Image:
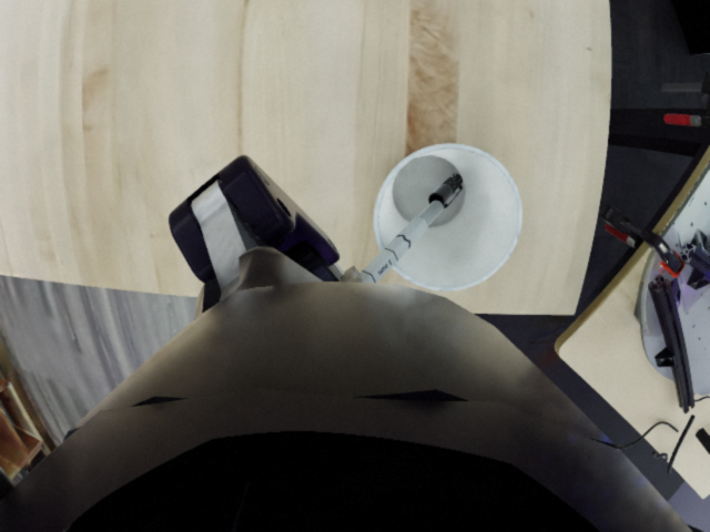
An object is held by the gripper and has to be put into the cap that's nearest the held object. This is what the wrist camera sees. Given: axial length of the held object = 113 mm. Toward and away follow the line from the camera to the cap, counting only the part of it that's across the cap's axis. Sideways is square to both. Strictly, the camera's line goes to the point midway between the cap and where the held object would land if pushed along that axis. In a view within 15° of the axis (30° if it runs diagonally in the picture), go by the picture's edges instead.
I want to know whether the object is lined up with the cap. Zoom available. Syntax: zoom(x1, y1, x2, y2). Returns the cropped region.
zoom(370, 150, 490, 270)
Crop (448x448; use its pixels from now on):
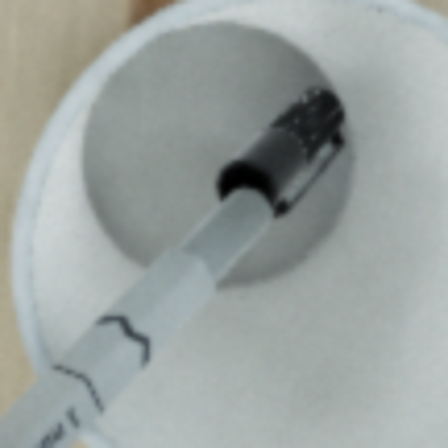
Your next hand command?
Swing the object's tail end 4.4° closer to the camera, pivoting on its leading end. Move the object 2.9 mm left and 3.4 mm farther from the camera. Then push it straight in.
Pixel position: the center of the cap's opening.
(245, 190)
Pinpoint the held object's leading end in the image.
(249, 210)
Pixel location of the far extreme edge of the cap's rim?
(230, 207)
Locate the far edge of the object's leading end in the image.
(236, 224)
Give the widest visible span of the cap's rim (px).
54 px
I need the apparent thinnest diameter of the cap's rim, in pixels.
45 px
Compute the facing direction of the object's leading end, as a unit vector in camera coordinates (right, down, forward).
[0.57, -0.55, 0.61]
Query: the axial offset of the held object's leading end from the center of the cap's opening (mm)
9.6 mm
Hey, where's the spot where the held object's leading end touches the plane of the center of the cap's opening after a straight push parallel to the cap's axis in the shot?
(267, 190)
